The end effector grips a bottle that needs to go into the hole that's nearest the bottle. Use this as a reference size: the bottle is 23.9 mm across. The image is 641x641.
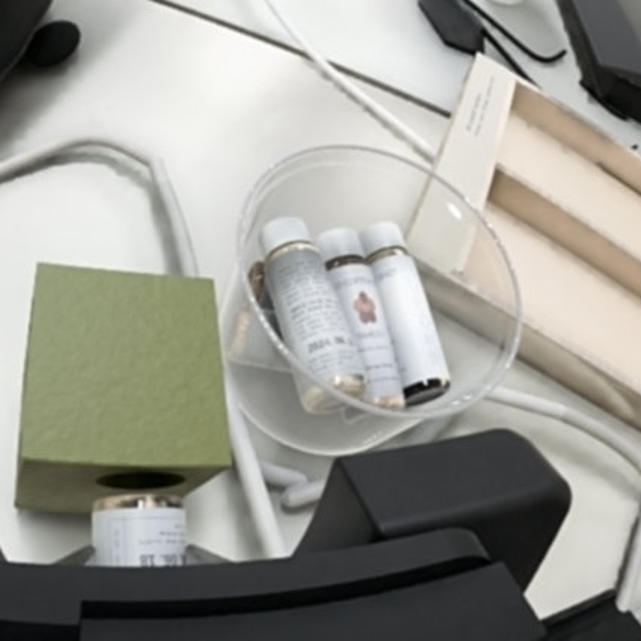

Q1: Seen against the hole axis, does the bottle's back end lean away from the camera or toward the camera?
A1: away
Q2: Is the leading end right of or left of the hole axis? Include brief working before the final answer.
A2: Leading end at [138, 499], hole at [140, 481]
Gap along the axis ≈ 5.8 mm
Pushed straight in, it lands at [137, 479]
Its miss has a component of 2.8 px left
Scale that way ≈ 3.75 px/mm
Offset = 2.8 / 3.75 = 0.7 mm
Answer: left
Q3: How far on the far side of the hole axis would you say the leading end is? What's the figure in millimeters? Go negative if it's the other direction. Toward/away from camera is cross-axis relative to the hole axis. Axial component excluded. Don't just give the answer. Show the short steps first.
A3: Leading end at [138, 499], hole at [140, 481]
Gap along the axis ≈ 5.8 mm
Pushed straight in, it lands at [137, 479]
Its miss has a component of 2.6 px toward the camera
Scale that way ≈ 0.73 px/mm
Offset = 2.6 / 0.73 = 3.6 mm
Answer: -3.6
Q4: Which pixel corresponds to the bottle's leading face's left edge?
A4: [93, 500]
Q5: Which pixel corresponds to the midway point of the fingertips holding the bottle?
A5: [136, 558]
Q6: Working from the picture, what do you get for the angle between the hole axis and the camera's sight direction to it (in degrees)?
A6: 78°
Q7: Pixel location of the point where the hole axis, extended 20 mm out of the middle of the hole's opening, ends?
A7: [142, 551]
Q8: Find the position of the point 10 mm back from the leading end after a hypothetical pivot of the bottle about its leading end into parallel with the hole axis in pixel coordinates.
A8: [138, 535]
